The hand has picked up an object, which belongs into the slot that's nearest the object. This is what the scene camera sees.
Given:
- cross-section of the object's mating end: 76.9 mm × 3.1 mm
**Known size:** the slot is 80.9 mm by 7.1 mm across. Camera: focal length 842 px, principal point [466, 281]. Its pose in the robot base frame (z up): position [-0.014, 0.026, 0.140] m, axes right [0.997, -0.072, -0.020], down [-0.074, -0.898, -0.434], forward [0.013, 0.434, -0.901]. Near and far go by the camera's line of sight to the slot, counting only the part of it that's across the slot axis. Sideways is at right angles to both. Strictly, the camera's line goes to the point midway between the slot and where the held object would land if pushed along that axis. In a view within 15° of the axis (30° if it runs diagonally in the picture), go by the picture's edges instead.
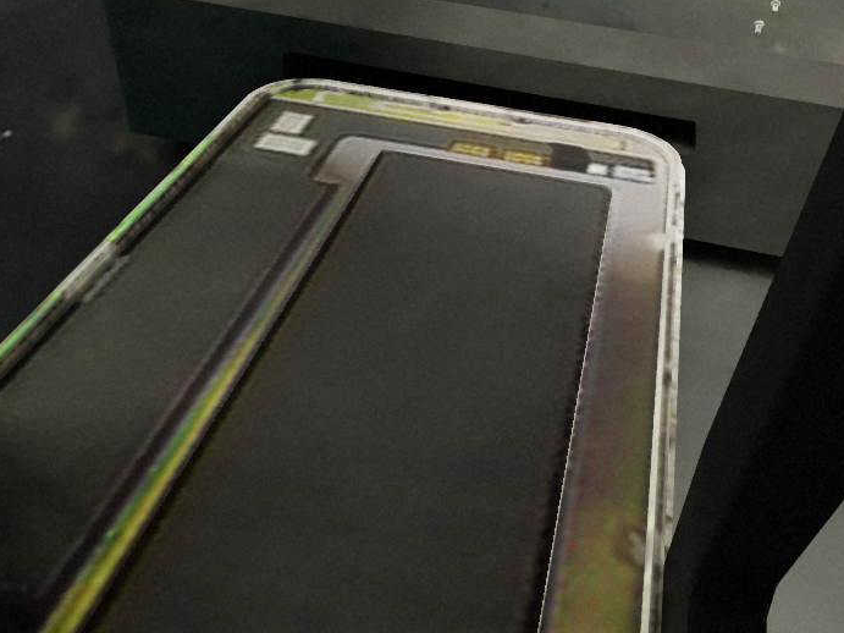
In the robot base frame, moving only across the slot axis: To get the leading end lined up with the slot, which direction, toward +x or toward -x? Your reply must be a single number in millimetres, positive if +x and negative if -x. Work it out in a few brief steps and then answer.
Move to the right ≈ 0.9 mm, along [0.86, -0.43, -0.28]
Move further from the camera ≈ 2.9 mm, along [-0.42, -0.28, -0.86]
x: 0.9 × 0.86 + 2.9 × -0.42 = -0.4 mm
Final answer: -0.4

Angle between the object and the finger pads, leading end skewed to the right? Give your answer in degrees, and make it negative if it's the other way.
1

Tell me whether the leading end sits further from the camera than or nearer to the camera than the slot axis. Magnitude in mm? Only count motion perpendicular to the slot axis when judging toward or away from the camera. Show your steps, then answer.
Leading end at [475, 107], slot at [482, 102]
Gap along the axis ≈ 7.9 mm
Pushed straight in, it lands at [484, 88]
Its miss has a component of 13.5 px nearer to the camera
Scale that way ≈ 4.74 px/mm
Offset = 13.5 / 4.74 = 2.8 mm
Final answer: nearer, 2.8 mm

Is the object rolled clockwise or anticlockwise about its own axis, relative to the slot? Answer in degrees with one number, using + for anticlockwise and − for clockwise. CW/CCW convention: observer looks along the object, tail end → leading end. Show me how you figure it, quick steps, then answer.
Across its leading end, its midline runs from [315, 81] to [644, 134]
Matched to the slot, that would run from [315, 78] to [644, 137]
So it's rolled about 1° anticlockwise
Final answer: 1

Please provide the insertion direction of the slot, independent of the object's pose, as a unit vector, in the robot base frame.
[0.29, 0.86, -0.42]

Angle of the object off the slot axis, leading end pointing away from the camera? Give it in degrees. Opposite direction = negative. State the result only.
1

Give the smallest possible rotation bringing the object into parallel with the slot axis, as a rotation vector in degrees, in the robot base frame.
[2, 0, 0]

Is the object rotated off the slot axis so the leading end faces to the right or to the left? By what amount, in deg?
right, 1°
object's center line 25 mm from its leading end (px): [438, 175]
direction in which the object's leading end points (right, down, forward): [0.24, -0.59, 0.77]
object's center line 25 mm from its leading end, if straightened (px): [439, 179]
